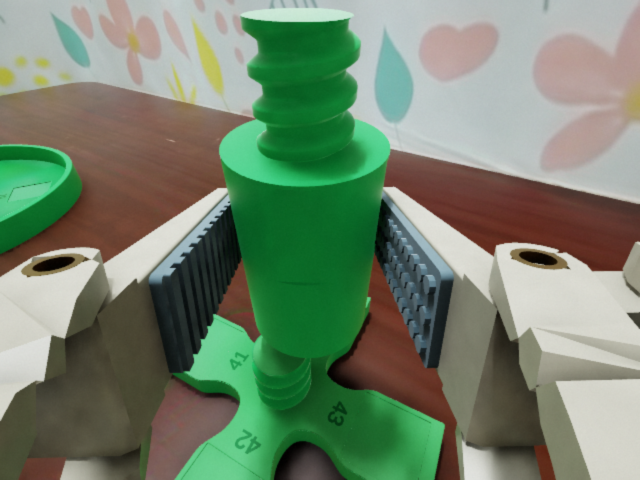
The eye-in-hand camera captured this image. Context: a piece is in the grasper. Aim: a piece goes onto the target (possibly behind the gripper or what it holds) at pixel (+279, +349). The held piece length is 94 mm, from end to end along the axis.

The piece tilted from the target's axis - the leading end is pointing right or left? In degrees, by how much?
0°
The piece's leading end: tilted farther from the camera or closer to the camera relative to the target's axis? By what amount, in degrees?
3° farther
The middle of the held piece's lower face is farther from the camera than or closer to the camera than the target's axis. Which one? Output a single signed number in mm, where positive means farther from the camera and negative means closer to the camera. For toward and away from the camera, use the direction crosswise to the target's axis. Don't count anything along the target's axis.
7.5
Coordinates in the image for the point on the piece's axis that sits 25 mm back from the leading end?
(308, 261)
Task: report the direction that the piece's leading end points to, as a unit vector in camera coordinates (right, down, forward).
[0.00, 0.76, 0.66]
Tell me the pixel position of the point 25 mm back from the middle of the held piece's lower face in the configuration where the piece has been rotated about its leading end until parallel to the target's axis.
(308, 258)
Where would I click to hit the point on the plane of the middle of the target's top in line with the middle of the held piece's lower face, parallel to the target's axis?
(310, 330)
